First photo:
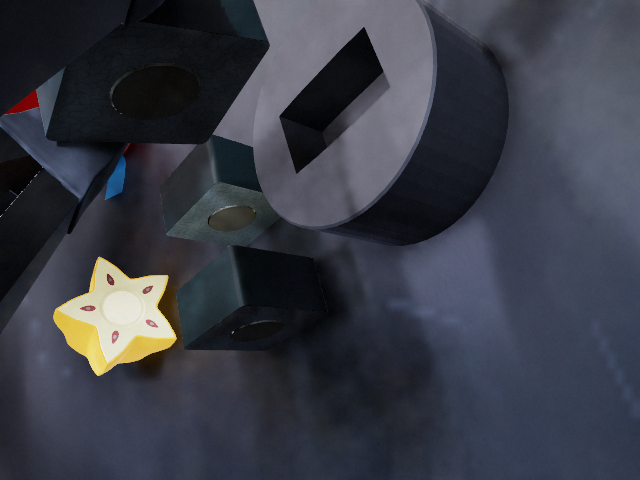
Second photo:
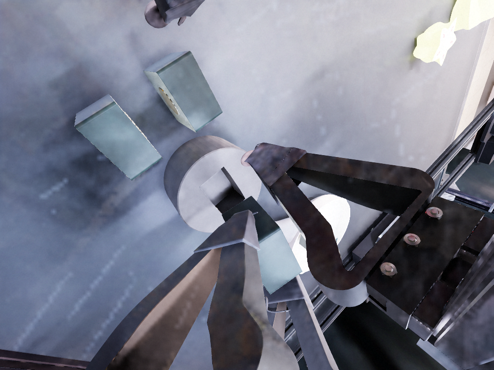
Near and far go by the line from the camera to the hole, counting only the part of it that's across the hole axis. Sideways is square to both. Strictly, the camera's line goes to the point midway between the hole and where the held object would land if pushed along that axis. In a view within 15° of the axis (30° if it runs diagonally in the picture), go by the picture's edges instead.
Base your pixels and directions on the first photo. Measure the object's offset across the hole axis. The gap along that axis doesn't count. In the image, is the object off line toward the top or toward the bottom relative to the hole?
Toward the bottom
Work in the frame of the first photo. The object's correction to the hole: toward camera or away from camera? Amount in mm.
Away from camera, 4.3 mm.
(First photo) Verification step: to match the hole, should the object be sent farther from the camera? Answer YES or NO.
YES
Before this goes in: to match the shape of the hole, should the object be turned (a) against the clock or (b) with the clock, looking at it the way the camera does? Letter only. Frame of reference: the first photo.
a
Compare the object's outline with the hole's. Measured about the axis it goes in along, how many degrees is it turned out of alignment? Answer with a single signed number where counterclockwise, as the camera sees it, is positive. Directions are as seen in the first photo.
-5 degrees
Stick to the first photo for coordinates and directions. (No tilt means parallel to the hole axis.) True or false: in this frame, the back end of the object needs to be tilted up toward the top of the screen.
True
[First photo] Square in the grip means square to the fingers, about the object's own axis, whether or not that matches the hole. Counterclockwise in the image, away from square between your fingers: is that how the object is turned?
No
